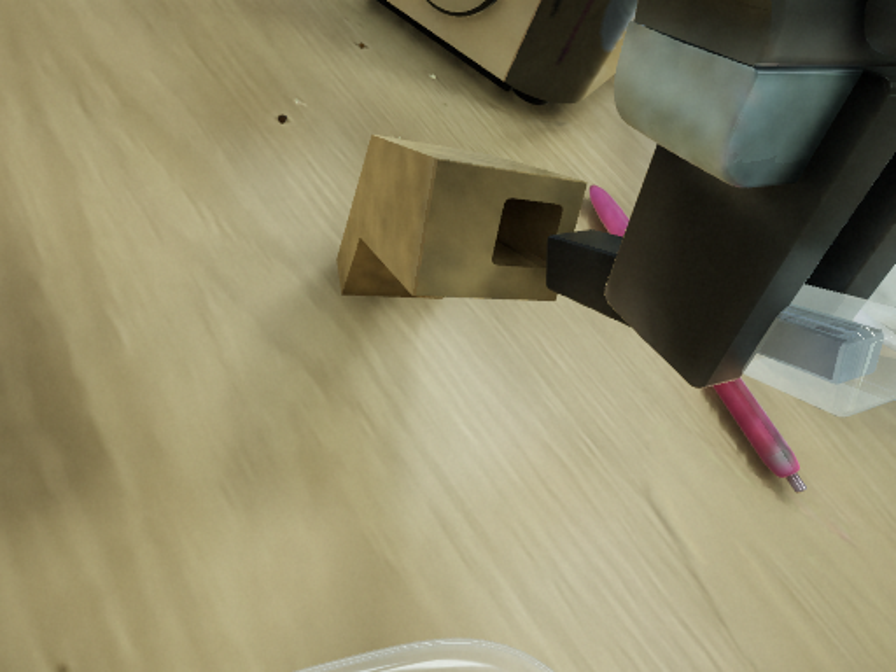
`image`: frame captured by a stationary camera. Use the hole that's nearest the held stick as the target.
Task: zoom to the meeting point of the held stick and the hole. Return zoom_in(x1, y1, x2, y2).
zoom_in(440, 130, 650, 340)
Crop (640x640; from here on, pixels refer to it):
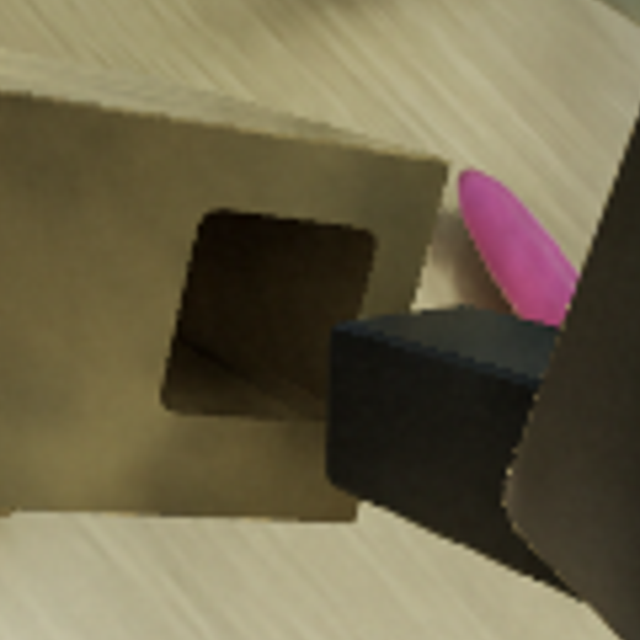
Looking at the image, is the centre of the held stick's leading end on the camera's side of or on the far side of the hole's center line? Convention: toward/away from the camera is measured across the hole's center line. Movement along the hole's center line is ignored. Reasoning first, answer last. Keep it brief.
Leading end at (393, 393), hole at (269, 320)
Gap along the axis ≈ 2.5 mm
Pushed straight in, it lands at (372, 382)
Its miss has a component of 120.2 px away from the camera
Scale that way ≈ 12.25 px/mm
Offset = 120.2 / 12.25 = 9.8 mm
=> Far side
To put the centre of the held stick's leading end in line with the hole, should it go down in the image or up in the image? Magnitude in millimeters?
Up, 0.5 mm
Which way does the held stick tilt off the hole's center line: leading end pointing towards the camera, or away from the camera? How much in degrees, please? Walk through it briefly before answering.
Leading end at (393, 393)
10 mm back along its center line: (487, 425)
If it were straight, that would be at (485, 440)
The difference has a component of 5.2 px towards the camera
At about 12.32 px/mm, that's 5.2 / 12.32 = 0.4 mm
Its back end leans asin(0.4 / 10) = 2° that way, so its leading end points away from the camera
=> Away, 2°
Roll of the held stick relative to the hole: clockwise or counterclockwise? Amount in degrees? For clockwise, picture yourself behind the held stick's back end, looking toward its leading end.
Counterclockwise, 12°
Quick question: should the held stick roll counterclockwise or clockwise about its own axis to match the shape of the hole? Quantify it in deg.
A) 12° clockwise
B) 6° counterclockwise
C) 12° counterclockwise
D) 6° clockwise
A
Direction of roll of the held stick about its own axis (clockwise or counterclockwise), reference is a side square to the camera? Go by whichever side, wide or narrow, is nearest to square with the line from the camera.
Counterclockwise
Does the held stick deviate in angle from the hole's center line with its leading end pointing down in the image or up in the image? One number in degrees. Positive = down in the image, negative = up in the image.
+5
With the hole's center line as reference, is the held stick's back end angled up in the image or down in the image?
Up
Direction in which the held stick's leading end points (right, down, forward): [-0.37, -0.33, 0.87]
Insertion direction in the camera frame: [-0.37, -0.41, 0.83]
